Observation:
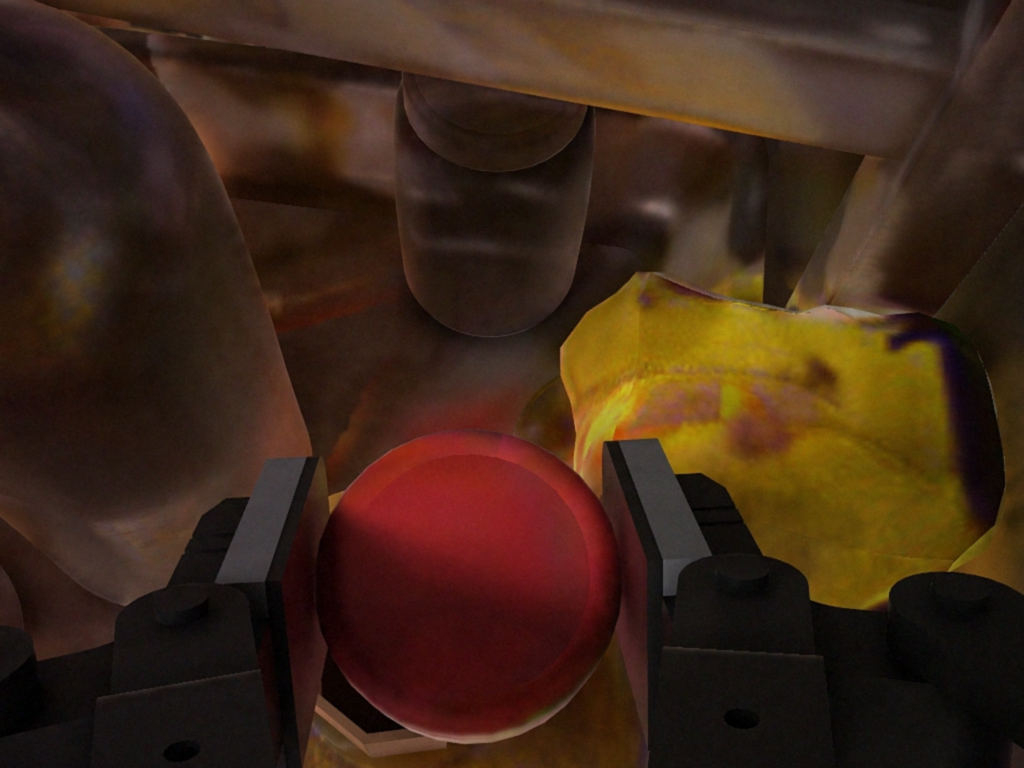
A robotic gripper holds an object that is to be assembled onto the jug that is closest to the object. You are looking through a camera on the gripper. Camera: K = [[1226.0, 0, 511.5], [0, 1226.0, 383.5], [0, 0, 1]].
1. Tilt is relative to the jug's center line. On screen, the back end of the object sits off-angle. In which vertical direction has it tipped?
Down
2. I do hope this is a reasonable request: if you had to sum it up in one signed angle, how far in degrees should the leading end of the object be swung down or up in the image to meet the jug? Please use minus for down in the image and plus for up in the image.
-5°
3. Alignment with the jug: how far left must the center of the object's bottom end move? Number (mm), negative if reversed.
+11.0
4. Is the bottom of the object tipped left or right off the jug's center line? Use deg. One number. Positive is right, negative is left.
+1
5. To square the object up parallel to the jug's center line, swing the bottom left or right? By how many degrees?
1° left
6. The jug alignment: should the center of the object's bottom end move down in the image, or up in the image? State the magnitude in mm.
0.6 mm down
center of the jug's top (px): (395, 640)
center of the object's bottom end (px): (471, 601)
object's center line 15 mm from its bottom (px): (470, 582)
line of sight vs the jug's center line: 12°
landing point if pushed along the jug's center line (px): (470, 637)
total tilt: 5°
